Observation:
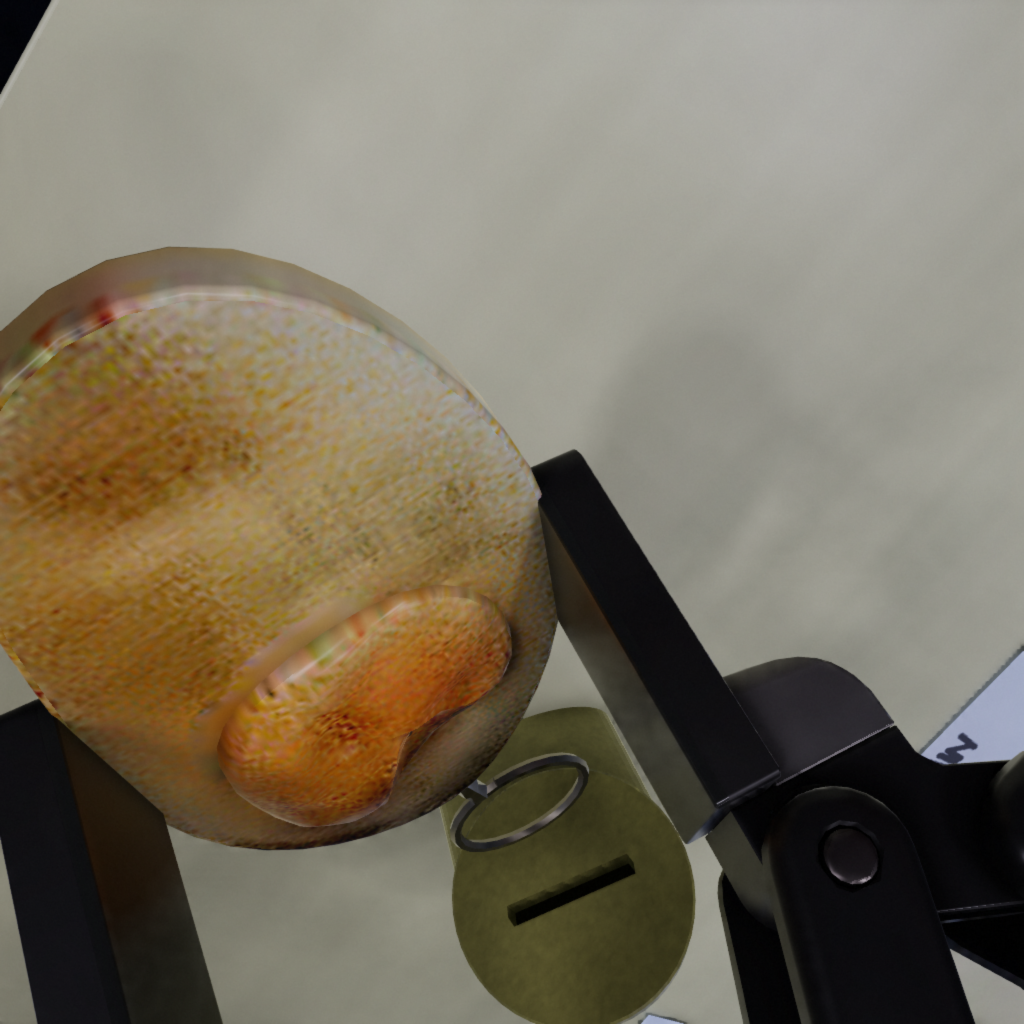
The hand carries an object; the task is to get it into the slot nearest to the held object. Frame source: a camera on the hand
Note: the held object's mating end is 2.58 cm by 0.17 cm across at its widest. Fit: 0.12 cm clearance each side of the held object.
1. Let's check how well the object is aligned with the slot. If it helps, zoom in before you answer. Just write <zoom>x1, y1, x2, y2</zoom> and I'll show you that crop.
<zoom>260, 570, 710, 1020</zoom>
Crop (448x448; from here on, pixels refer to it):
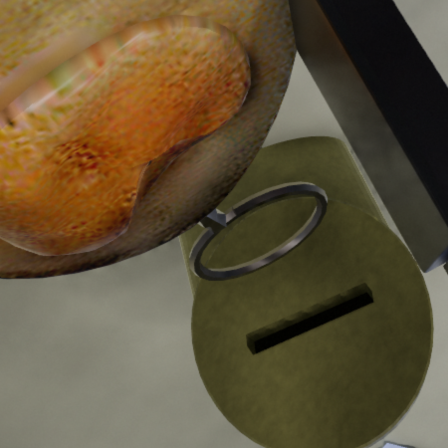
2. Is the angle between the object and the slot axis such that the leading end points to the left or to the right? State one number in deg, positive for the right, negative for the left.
+4
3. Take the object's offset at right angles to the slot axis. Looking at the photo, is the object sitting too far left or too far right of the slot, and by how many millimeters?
Too far left, 3.3 mm
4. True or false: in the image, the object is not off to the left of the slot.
False
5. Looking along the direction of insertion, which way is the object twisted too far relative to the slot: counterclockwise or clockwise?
counterclockwise
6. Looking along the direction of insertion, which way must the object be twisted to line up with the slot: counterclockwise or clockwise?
clockwise
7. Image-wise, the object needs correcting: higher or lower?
Lower
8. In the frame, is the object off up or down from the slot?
up
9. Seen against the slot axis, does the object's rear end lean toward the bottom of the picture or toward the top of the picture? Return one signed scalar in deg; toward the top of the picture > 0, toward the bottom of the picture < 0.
+7
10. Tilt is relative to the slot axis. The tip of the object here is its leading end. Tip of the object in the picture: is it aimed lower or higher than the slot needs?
lower
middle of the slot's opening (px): [309, 318]
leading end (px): [274, 257]
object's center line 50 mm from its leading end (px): [206, 137]
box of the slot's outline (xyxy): [243, 281, 376, 356]
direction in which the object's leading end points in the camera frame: [0.21, 0.60, 0.77]
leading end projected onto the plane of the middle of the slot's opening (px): [293, 288]
